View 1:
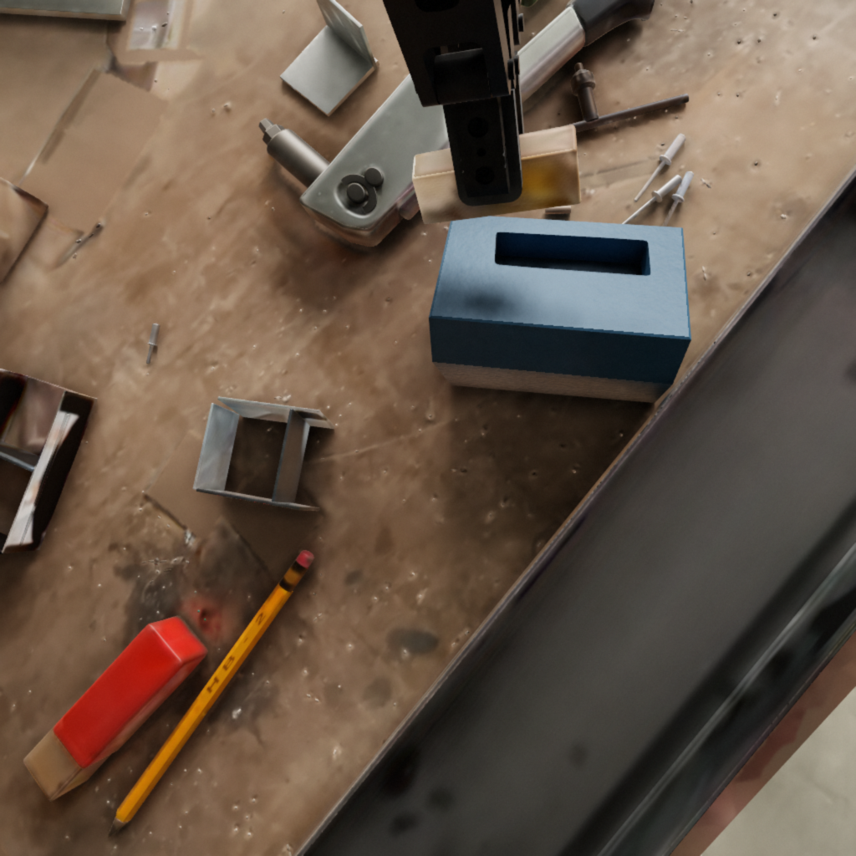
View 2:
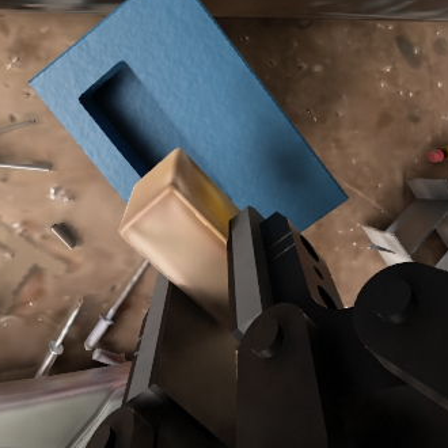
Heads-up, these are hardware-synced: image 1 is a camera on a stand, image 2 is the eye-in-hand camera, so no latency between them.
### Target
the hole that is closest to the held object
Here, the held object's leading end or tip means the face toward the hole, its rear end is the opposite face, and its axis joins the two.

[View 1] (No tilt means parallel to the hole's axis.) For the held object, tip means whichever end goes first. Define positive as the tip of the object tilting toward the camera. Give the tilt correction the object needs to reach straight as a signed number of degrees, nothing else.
-5
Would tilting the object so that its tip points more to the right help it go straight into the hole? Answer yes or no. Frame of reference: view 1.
no
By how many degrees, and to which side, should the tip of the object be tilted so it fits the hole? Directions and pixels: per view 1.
11° to the left
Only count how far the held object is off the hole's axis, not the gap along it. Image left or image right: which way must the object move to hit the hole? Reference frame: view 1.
Image right
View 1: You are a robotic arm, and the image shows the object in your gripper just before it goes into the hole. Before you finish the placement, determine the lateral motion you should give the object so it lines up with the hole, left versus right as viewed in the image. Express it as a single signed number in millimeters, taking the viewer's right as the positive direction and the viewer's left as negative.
+29.2 mm
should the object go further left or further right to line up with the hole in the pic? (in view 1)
further right
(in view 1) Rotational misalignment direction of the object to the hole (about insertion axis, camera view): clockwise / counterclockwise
counterclockwise
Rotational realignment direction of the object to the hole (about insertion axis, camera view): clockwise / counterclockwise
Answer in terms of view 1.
clockwise
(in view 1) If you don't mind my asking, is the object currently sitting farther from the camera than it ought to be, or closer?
closer
